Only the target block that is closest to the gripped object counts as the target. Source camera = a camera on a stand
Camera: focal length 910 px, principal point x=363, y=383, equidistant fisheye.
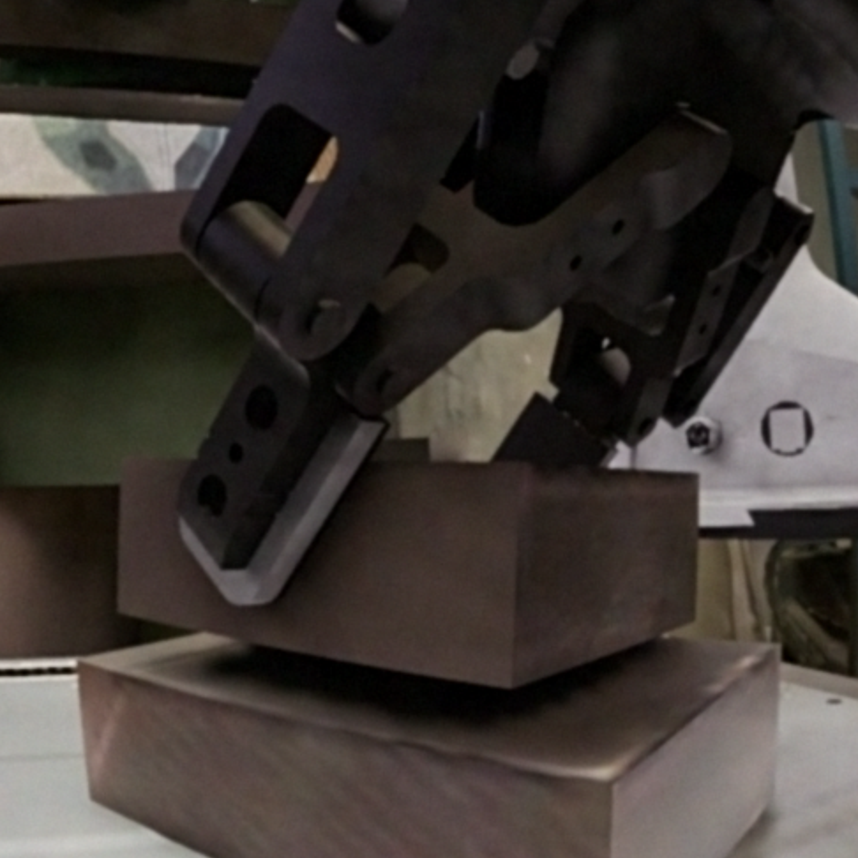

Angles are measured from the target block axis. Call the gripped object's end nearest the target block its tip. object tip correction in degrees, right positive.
4
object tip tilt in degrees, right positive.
-4
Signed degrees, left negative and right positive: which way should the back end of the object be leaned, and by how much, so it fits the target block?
-4°
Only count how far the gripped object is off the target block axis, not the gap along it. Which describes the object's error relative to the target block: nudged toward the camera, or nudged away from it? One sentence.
It's nudged away from the camera.
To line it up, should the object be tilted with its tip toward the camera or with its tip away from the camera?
Tilt it 3° with its tip away from the camera.
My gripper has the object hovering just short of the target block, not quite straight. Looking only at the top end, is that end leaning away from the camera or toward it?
Away from the camera.
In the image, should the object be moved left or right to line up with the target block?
Right
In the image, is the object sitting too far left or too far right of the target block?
Left
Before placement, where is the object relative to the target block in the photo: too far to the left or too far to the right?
It's too far to the left.
